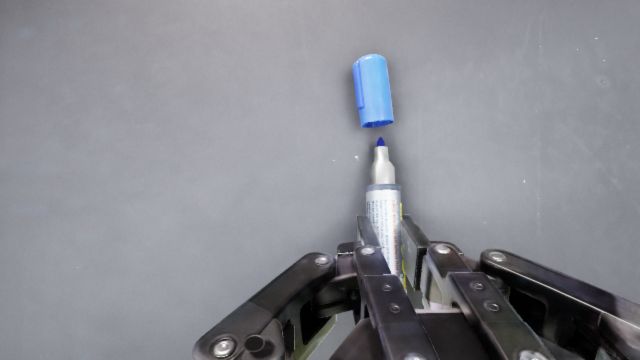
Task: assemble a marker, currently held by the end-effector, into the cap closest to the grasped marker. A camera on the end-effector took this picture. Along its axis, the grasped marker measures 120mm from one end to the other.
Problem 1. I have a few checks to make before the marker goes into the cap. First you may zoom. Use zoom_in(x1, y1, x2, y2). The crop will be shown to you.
zoom_in(330, 90, 430, 190)
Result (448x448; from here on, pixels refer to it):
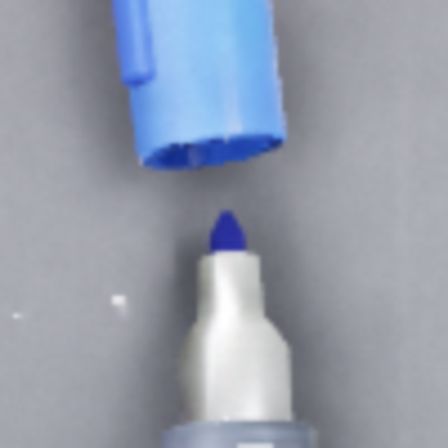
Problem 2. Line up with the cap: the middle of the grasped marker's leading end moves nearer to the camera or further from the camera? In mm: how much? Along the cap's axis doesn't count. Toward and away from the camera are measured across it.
Hard to tell from this view: probably between 10 mm nearer and 3 mm further. A closer look or another angle would help.
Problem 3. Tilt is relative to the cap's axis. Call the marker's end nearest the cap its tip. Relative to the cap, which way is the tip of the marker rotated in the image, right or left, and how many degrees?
Right, 4.0 degrees
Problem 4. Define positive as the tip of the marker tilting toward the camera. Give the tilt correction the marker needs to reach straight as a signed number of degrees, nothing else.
10.9
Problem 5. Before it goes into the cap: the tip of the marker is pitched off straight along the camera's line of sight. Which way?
Away from the lens
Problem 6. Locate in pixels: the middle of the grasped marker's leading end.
(225, 211)
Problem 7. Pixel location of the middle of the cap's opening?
(211, 152)
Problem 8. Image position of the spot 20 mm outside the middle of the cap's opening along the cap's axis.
(232, 317)
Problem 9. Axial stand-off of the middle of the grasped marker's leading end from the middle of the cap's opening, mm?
7 mm
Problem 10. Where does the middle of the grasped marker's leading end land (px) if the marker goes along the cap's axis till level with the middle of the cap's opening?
(218, 155)
